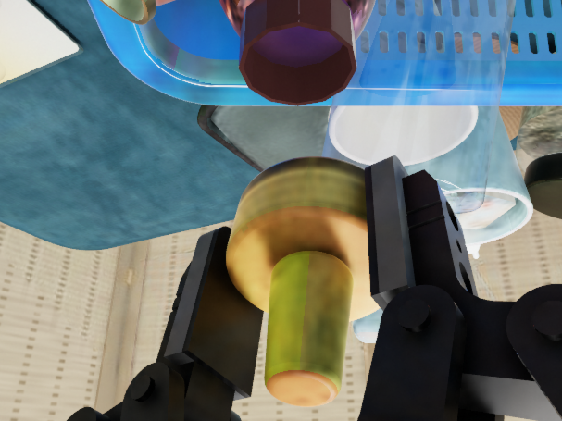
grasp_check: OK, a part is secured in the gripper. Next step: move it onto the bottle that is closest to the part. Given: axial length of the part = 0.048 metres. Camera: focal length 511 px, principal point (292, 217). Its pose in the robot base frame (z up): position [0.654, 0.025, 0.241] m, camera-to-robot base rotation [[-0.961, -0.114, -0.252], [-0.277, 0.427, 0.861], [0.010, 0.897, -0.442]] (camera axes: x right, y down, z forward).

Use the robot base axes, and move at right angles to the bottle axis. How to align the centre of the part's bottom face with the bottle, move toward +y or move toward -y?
+y

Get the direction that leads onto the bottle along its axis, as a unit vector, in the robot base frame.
[0.00, 0.00, -1.00]

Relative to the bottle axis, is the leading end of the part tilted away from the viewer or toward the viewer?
away

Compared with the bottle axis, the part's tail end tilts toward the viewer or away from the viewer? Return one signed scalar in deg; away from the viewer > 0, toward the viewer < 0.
-21

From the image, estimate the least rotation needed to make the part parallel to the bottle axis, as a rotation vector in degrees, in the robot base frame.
[-18, -12, 0]

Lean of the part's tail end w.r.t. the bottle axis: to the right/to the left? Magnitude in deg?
5° left

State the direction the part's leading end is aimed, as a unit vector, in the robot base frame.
[-0.20, 0.31, -0.93]

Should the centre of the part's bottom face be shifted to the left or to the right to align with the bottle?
left

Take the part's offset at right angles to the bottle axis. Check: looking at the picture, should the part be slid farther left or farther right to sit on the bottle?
Farther left
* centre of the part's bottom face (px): (317, 218)
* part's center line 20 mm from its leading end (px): (312, 277)
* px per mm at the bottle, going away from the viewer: 2.3
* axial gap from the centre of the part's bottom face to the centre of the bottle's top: 49.9 mm
